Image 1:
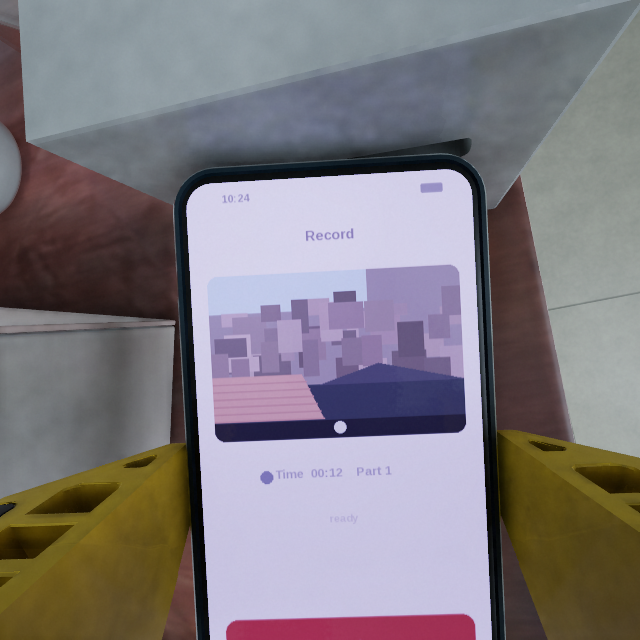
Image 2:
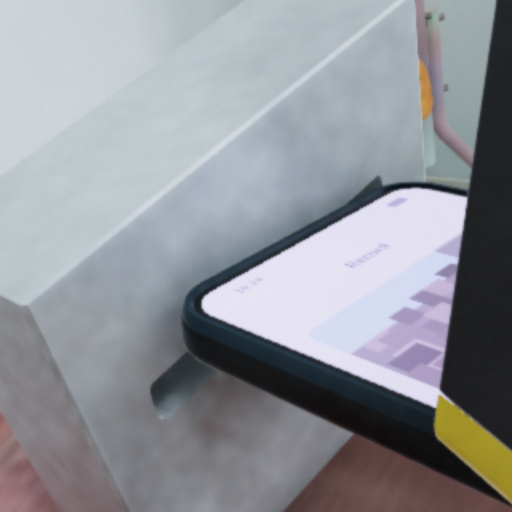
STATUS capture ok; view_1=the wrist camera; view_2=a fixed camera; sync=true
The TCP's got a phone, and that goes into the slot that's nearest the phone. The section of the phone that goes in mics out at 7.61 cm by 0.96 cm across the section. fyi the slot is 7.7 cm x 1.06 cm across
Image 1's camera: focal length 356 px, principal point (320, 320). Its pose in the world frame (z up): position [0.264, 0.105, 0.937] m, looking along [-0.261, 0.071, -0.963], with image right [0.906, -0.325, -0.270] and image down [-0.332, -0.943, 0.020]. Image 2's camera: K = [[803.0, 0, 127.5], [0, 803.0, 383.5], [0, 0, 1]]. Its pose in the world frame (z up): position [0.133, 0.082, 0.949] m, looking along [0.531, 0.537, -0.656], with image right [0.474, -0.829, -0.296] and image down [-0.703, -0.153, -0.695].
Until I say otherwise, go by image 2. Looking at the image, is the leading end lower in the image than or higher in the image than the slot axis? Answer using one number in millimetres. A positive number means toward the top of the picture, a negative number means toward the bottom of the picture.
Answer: 8.5
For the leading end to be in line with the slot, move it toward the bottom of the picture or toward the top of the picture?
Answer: down
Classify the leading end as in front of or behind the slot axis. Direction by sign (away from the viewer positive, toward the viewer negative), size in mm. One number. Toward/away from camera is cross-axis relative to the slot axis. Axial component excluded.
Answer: -3.4
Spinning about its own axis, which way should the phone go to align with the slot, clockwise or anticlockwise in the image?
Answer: It should go anticlockwise.
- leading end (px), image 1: (326, 164)
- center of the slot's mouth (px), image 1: (319, 172)
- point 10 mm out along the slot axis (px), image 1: (321, 208)
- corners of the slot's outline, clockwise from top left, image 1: (186, 186), (474, 136), (468, 156), (207, 197)
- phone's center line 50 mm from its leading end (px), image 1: (335, 364)
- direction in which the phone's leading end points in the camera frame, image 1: [-0.05, -1.00, -0.01]
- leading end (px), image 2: (290, 251)
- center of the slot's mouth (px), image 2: (278, 291)
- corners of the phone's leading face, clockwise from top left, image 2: (175, 291), (383, 180), (381, 219), (179, 334)
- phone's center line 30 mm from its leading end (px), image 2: (421, 291)
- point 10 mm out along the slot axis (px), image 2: (316, 304)
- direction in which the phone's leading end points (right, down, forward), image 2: [-0.66, -0.36, 0.67]
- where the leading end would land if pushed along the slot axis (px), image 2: (283, 248)
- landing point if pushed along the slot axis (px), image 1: (326, 156)
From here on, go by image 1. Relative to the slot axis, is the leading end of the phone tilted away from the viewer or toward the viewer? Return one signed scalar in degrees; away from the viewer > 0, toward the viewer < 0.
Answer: 0
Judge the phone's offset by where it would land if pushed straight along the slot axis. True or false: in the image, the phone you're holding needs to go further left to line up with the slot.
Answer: True
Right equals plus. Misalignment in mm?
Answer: 1.8 mm
